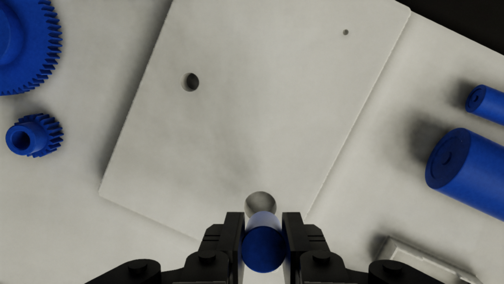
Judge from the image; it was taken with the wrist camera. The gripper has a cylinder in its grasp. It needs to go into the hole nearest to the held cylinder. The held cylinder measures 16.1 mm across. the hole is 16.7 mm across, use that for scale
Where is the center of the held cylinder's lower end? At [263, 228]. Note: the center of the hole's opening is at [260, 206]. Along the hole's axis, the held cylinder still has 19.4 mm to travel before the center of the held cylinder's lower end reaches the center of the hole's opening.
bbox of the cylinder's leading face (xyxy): [246, 210, 280, 245]
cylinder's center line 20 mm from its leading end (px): [263, 235]
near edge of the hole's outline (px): [260, 191]
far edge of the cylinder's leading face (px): [262, 245]
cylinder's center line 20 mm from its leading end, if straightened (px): [263, 247]
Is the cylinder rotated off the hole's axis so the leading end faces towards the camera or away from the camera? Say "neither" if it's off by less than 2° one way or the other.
away
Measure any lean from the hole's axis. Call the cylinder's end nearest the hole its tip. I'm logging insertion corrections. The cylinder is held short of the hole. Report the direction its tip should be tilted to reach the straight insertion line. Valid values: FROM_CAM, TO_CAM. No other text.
TO_CAM
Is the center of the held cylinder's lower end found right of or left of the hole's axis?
right
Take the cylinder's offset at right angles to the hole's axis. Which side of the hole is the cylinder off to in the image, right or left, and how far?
Right, 2.4 mm
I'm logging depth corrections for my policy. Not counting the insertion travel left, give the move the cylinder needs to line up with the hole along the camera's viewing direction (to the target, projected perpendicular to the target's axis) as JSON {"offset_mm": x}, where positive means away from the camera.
{"offset_mm": -3.3}
